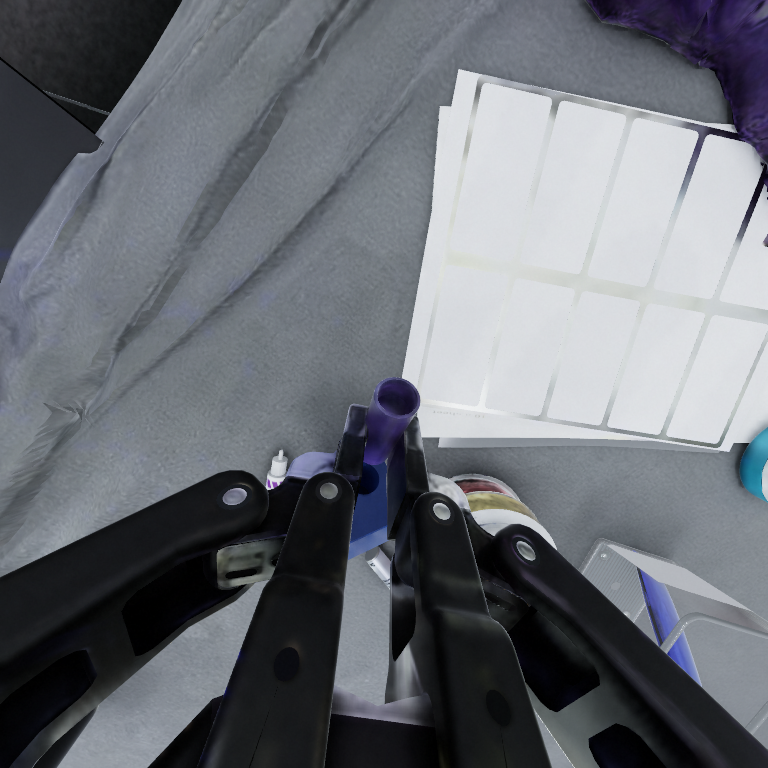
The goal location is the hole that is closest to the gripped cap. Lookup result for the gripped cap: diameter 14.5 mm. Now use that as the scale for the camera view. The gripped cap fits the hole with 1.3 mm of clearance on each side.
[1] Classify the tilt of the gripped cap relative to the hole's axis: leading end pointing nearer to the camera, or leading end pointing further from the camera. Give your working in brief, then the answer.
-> If it were straight, the gripped cap would be seen about 32° from end-on
It's seen about 21° from end-on
Its back end leans 32 - 21 = 11° nearer to the camera, so its leading end points further from the camera
So: further
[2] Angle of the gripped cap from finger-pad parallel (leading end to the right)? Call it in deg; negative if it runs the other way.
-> 0
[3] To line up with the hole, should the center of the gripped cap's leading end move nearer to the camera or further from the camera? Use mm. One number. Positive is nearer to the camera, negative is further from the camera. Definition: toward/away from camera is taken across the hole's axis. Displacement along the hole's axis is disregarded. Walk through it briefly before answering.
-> Leading end at (373, 448), hole at (363, 478)
Gap along the axis ≈ 33.1 mm
Pushed straight in, it lands at (361, 481)
Its miss has a component of 3.9 px nearer to the camera
Scale that way ≈ 1.86 px/mm
Offset = 3.9 / 1.86 = 2.1 mm
So: -2.1
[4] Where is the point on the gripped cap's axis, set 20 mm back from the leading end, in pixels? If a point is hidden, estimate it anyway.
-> (381, 430)
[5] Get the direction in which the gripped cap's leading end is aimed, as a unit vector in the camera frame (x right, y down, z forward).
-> [-0.19, 0.53, 0.83]
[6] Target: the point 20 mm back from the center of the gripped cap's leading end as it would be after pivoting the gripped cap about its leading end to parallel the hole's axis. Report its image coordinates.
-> (382, 420)
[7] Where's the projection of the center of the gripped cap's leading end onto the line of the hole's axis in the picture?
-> (374, 444)
